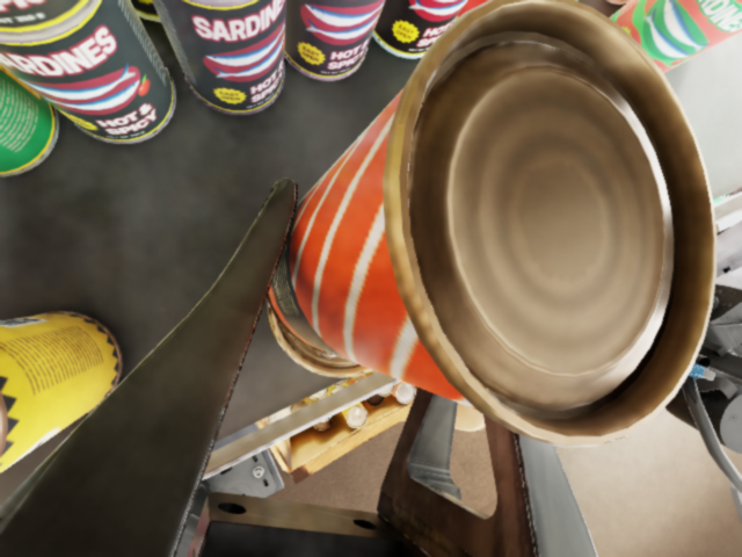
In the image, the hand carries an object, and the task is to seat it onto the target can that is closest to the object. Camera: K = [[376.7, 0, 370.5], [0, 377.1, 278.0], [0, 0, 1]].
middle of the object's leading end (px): (344, 272)
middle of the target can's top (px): (346, 301)
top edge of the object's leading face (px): (342, 193)
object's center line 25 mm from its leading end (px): (375, 265)
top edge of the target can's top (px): (346, 223)
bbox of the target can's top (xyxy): [267, 224, 418, 378]
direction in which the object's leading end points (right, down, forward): [-0.40, 0.06, 0.91]
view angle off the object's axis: 20°
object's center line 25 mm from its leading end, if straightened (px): (361, 270)
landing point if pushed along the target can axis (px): (340, 273)
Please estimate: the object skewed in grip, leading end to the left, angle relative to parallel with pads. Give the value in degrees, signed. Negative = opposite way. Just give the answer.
0
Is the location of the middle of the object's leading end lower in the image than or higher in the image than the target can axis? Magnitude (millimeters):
9.8 mm higher
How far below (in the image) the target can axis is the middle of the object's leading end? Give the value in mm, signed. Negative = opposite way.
-9.8
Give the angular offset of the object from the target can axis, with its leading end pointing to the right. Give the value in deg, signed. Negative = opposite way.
-10
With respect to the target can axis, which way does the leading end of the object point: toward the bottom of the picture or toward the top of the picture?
down
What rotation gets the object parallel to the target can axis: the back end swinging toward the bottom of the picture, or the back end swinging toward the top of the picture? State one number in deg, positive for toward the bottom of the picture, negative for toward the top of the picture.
3
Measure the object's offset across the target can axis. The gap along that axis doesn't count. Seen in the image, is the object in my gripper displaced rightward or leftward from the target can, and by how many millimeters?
Leftward, 2.0 mm
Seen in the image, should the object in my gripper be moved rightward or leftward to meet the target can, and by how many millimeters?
Rightward, 2.0 mm
